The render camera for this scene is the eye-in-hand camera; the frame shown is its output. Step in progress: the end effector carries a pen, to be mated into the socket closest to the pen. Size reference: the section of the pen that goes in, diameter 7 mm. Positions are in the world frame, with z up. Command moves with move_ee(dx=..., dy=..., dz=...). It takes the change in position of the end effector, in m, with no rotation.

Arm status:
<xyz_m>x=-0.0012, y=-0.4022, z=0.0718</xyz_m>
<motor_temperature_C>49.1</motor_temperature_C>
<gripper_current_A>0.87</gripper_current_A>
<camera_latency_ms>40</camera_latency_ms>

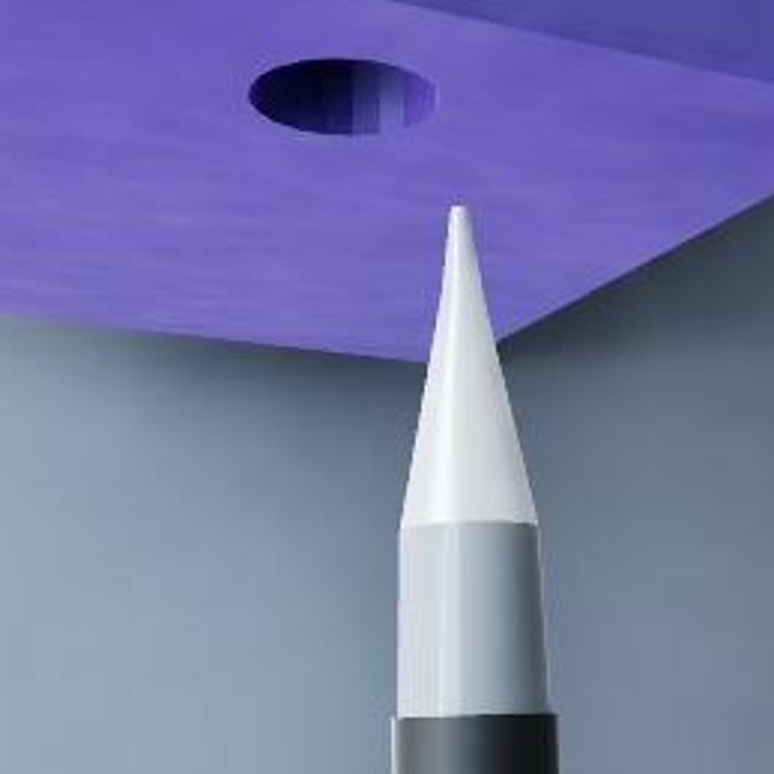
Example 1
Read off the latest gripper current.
0.87 A
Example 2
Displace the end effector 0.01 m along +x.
move_ee(dx=0.0100, dy=0.0000, dz=0.0000)
